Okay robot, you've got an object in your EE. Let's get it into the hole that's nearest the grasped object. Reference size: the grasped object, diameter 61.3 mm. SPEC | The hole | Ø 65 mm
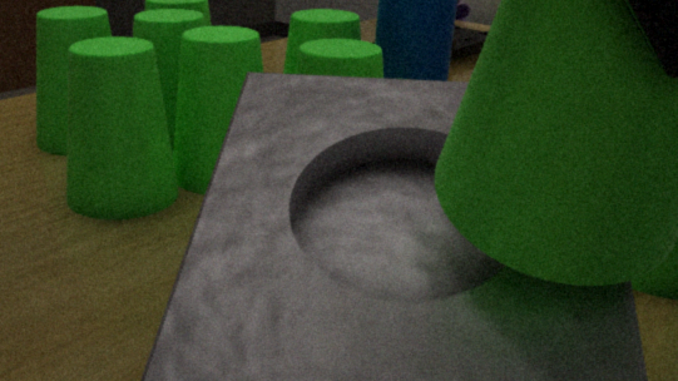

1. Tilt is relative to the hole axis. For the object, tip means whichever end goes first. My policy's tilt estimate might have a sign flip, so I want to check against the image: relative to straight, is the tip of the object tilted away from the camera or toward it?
The tip is tilted toward the camera.
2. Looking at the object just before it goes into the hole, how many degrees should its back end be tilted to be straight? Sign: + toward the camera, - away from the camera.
+5°
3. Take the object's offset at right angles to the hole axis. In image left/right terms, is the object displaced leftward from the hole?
No
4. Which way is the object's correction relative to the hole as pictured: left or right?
Left
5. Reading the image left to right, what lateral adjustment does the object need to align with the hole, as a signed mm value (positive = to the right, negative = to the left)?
-38 mm
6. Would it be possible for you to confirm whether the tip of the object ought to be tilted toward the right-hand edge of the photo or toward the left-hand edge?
It ought to be tilted toward the right-hand edge.
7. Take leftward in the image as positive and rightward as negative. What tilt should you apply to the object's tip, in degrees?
-6°
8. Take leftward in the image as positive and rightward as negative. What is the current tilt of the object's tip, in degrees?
6°
